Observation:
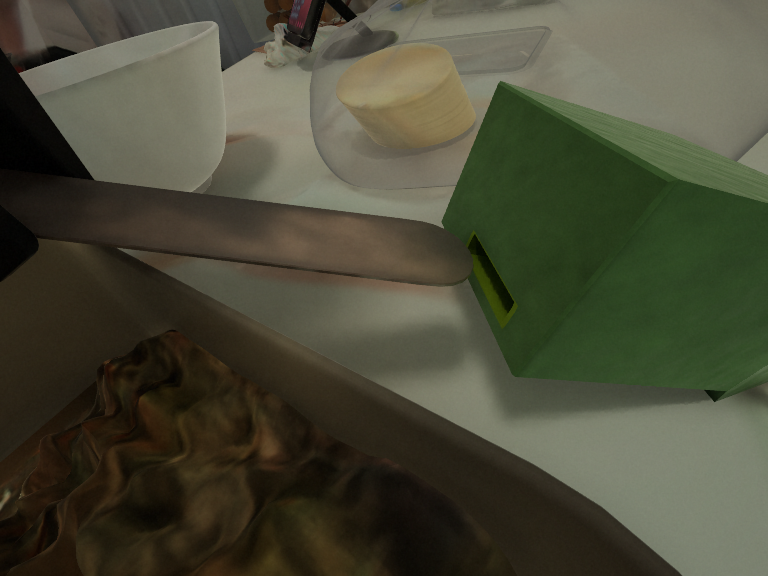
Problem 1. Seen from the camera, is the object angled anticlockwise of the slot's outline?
No
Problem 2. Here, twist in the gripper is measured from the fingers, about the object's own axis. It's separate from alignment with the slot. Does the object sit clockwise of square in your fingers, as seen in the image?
Yes
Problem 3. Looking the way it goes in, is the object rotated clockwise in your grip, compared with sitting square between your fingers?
Yes
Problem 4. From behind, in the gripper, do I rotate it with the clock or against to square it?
against
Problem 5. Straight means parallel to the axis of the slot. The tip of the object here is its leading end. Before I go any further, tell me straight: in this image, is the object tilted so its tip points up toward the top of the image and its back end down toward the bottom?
Yes
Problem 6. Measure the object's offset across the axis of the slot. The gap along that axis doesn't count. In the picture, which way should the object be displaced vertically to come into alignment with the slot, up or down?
Down
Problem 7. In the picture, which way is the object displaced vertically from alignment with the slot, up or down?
Up
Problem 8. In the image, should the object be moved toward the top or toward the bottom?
Bottom
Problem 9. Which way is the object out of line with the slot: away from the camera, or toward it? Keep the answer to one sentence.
It is out of line toward the camera.
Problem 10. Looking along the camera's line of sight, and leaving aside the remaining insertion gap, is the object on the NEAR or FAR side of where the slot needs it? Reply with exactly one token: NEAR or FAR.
NEAR
